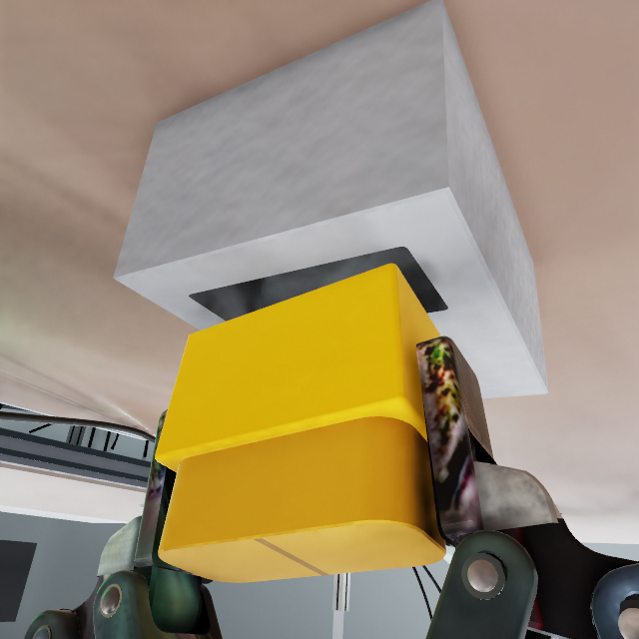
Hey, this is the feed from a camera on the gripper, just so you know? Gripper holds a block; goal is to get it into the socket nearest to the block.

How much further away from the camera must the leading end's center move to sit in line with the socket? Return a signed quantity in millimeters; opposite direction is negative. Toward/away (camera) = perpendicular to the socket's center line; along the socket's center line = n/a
-0.8

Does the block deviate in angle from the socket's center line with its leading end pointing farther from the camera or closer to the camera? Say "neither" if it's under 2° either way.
farther

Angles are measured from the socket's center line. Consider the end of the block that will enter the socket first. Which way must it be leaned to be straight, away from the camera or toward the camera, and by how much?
Toward the camera, 14°

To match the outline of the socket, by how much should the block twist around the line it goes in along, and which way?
Clockwise, 2°.

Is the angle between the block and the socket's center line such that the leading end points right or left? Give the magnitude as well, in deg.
0°

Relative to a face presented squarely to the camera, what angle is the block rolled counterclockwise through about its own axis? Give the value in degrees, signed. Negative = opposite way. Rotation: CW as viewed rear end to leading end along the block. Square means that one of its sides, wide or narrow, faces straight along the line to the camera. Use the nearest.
+33

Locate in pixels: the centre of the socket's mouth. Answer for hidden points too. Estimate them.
[316, 302]

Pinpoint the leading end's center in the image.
[312, 336]

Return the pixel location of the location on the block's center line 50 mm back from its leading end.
[297, 523]

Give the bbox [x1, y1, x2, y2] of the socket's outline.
[186, 245, 449, 340]

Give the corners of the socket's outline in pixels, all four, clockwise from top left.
[186, 295], [405, 245], [449, 309], [255, 340]

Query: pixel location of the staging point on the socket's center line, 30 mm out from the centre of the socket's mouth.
[307, 407]

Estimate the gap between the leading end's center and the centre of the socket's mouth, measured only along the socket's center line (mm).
10.0 mm

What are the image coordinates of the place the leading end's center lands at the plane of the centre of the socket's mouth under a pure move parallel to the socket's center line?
[315, 303]
